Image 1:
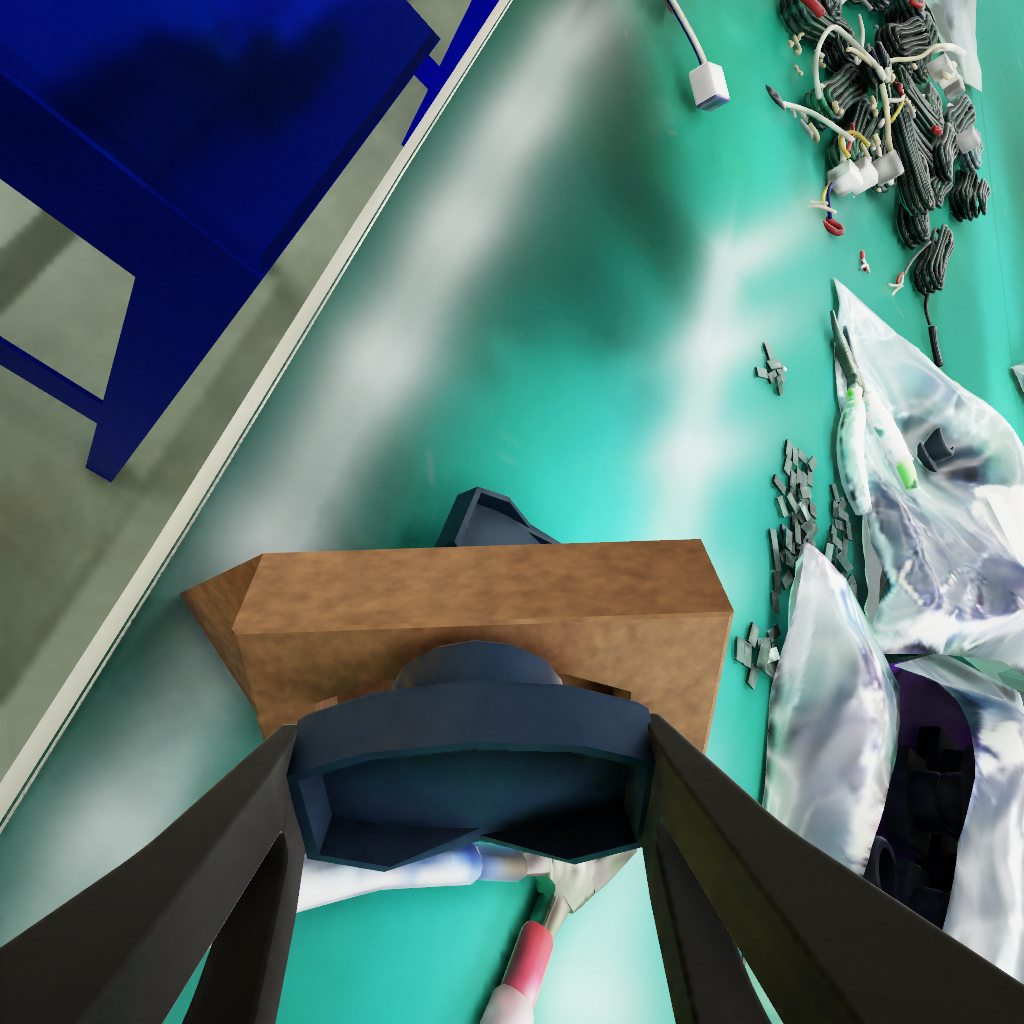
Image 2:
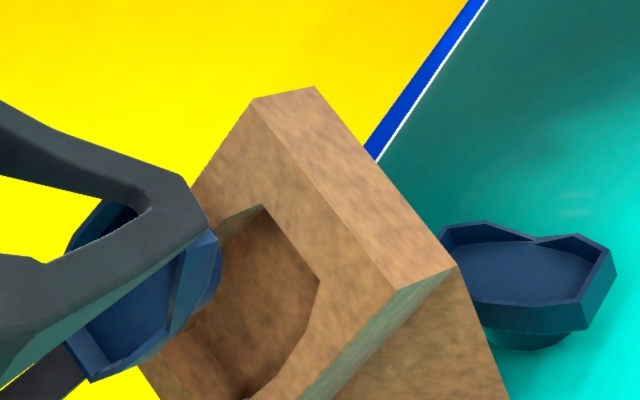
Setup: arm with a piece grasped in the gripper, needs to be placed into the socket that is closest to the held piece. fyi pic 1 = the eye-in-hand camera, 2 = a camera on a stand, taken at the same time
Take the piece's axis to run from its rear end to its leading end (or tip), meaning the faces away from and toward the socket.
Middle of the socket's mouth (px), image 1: [475, 741]
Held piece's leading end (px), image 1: [477, 687]
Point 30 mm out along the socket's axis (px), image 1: [475, 903]
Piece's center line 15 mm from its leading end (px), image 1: [476, 762]
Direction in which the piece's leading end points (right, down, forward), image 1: [-0.03, -0.56, 0.83]
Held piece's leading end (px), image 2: [185, 260]
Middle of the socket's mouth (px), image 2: [231, 314]
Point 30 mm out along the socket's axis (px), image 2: [136, 350]
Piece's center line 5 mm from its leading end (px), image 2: [170, 265]
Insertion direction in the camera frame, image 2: [0.64, -0.20, 0.75]
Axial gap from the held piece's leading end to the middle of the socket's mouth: 3 mm
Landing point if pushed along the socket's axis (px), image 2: [193, 257]
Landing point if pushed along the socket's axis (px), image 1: [477, 675]
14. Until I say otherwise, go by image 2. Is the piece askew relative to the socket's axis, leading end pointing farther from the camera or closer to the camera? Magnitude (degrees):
0 deg
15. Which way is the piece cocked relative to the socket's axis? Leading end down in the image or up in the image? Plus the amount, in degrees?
2 deg up
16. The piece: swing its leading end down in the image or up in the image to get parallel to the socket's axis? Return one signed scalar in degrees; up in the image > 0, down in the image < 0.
-2
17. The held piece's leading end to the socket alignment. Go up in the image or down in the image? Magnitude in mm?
15 mm down
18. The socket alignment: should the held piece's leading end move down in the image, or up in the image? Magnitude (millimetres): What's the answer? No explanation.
15 mm down
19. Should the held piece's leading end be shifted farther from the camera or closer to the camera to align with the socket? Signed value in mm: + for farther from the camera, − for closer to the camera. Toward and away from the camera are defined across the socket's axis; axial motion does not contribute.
-6
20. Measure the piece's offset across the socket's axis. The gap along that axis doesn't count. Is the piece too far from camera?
Yes
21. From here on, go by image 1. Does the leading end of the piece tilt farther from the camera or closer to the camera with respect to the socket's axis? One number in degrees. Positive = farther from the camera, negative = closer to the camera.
-1
